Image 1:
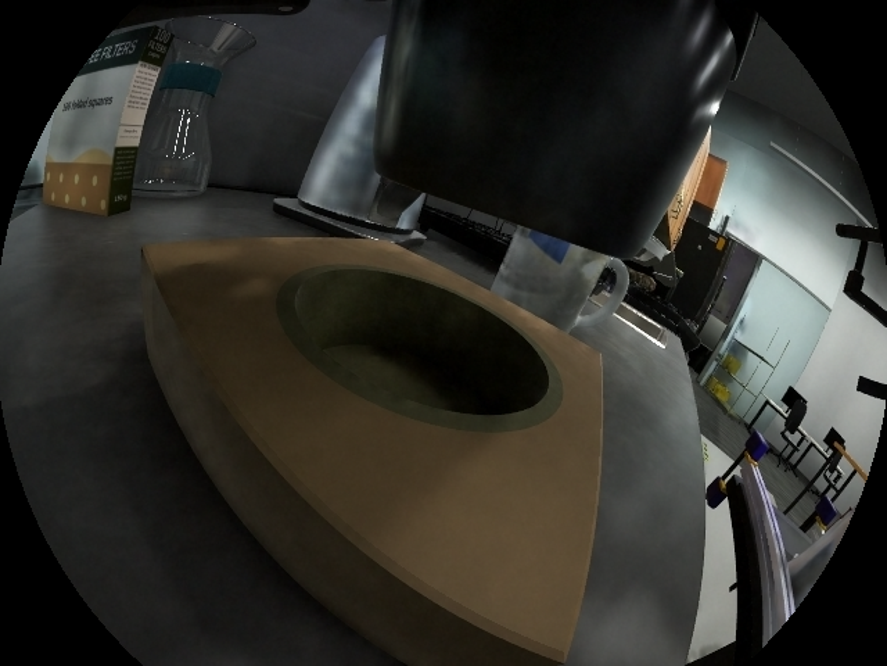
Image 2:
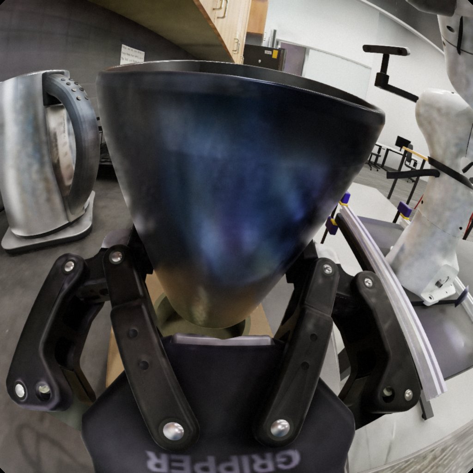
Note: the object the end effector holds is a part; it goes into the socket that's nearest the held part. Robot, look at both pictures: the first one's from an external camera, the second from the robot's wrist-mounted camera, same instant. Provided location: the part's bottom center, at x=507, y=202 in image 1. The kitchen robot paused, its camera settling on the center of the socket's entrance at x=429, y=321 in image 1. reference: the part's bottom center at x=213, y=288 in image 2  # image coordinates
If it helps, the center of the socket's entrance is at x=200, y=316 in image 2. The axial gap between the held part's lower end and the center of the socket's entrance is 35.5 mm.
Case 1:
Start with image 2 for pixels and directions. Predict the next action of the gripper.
Tilt the part's top 10° away from the camera, pivoting on its bottom. Move the part 8.0 mm left and 0.9 mm away from the camera. Then guide it straight in.
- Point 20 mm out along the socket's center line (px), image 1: x=457, y=251
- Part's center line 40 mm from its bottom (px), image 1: x=557, y=45
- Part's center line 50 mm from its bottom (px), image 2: x=219, y=234
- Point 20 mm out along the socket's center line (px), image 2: x=200, y=300
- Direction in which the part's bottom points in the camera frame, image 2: [-0.14, 0.70, 0.70]
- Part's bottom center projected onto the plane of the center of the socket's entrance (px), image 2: x=210, y=318
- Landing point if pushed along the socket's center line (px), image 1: x=449, y=337
